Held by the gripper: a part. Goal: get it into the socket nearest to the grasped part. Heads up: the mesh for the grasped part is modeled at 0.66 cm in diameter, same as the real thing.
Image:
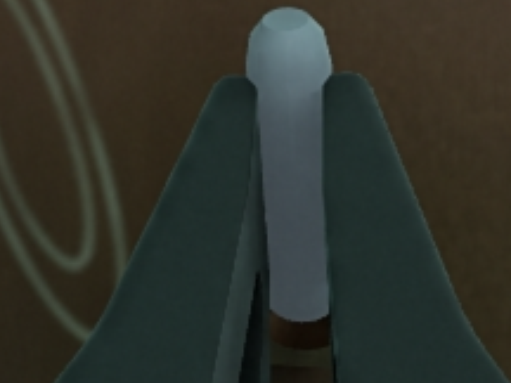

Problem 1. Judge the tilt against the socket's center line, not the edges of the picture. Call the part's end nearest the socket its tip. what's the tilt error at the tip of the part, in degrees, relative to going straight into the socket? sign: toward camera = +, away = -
-6°

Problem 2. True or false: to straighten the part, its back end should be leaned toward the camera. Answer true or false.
false

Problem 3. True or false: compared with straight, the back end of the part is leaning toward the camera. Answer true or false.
true
